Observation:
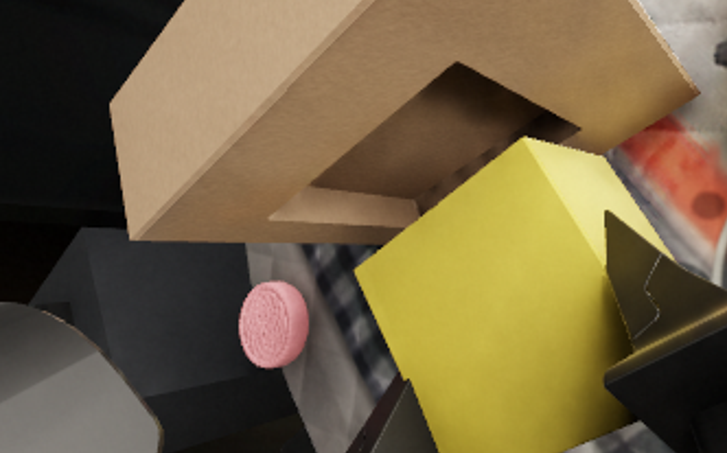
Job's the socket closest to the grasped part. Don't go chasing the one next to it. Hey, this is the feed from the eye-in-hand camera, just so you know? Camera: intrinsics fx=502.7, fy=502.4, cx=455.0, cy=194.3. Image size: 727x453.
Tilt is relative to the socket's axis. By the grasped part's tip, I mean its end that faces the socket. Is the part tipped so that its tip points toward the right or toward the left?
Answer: Its tip points toward the left.
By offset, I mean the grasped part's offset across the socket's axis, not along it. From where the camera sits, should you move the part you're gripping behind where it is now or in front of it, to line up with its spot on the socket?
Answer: In front
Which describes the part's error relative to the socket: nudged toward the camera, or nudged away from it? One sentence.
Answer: It's nudged away from the camera.
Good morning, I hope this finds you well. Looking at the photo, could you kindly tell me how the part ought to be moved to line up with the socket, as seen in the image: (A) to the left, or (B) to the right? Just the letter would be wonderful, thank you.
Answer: A
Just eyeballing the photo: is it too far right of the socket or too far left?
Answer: It's too far right.
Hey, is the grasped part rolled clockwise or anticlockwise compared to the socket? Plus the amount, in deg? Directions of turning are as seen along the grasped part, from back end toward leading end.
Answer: 0.1° anticlockwise
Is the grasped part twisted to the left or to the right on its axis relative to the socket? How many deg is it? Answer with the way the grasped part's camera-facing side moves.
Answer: 0.1° left
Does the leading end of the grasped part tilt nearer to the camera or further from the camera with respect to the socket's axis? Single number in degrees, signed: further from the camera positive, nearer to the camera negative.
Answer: -3.0
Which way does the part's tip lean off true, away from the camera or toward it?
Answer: Toward
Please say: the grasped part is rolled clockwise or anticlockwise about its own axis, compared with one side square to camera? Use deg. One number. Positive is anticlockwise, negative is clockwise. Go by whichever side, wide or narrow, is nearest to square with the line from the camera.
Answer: 24.8
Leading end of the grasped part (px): (488, 207)
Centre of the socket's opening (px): (438, 170)
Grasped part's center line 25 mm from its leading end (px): (533, 285)
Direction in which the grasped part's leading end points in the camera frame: [-0.47, -0.83, 0.30]
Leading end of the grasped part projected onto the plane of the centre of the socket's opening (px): (478, 185)
